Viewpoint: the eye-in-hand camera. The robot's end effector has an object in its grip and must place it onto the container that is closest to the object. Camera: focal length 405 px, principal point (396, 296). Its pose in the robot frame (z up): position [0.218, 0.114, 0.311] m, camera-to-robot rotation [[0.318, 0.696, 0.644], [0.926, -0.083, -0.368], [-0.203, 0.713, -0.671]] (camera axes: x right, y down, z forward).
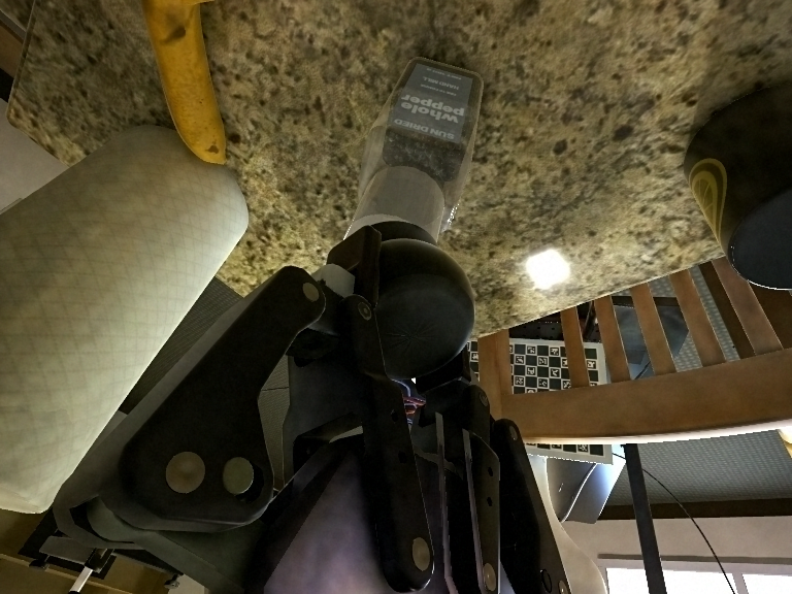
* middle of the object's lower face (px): (388, 272)
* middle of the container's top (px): (387, 252)
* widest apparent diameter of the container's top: 93 px
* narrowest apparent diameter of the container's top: 69 px
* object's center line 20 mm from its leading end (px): (398, 298)
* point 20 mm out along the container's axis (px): (377, 282)
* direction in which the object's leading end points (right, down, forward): [-0.21, -0.56, 0.80]
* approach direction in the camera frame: [0.20, -0.71, 0.67]
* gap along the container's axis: 14.0 mm
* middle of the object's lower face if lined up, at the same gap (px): (380, 273)
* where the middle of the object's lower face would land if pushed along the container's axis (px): (395, 251)
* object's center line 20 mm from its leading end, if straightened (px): (377, 306)

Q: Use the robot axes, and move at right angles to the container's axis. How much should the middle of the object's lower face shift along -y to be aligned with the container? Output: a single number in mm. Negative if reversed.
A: 3.9

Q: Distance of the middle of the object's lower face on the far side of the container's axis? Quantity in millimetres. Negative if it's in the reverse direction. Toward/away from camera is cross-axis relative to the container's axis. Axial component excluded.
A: -2.3

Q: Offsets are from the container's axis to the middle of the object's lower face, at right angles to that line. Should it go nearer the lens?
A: No

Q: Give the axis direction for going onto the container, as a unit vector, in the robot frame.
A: [0.00, 0.00, -1.00]

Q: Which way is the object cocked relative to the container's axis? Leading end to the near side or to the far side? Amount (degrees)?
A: far side, 18 degrees

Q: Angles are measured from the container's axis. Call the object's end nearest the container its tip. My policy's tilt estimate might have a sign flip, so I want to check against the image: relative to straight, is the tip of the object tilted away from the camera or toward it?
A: The tip is tilted away from the camera.

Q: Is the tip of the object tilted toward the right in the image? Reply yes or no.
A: no

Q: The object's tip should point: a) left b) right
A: b

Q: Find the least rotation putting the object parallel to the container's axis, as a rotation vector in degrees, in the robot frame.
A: [26, 3, 0]

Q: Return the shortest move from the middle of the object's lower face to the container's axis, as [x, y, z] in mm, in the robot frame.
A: [0.2, -3.9, 0.0]
